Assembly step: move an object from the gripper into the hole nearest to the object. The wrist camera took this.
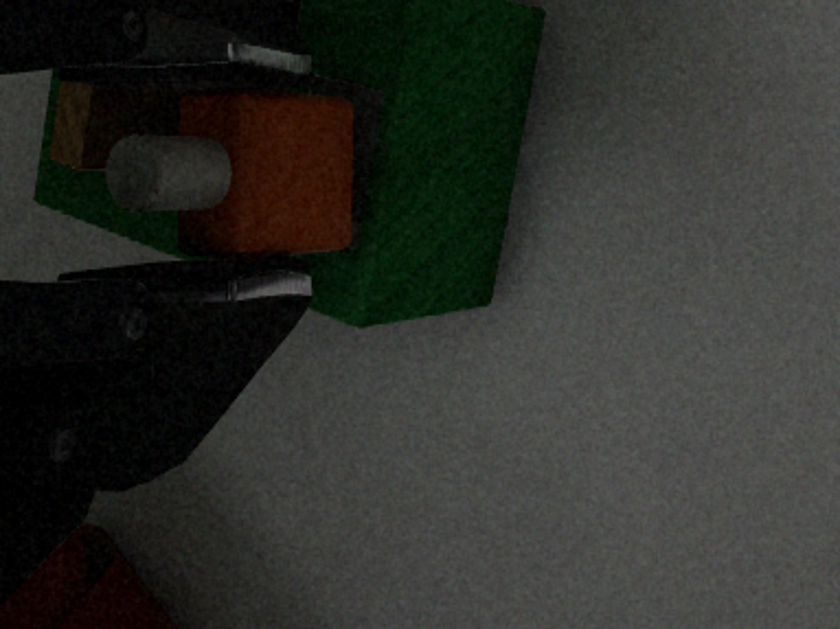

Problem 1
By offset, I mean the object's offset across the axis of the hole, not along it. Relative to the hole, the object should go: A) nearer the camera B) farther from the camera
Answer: B
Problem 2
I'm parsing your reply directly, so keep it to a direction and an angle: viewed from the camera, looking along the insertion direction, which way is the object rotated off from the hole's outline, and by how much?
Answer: counterclockwise 12°
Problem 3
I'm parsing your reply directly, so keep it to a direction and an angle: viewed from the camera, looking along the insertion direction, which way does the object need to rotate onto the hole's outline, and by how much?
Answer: clockwise 12°
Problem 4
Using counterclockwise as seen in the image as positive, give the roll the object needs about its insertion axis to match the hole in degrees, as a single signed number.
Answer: -12
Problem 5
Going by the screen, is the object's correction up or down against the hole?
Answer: The correction is up on the screen.
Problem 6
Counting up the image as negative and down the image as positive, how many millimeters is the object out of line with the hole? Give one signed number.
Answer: +2.0 mm
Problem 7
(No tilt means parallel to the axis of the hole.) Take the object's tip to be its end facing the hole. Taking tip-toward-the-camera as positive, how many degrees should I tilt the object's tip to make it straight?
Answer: 5 degrees
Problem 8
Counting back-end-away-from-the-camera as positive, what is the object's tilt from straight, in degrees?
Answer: -5 degrees
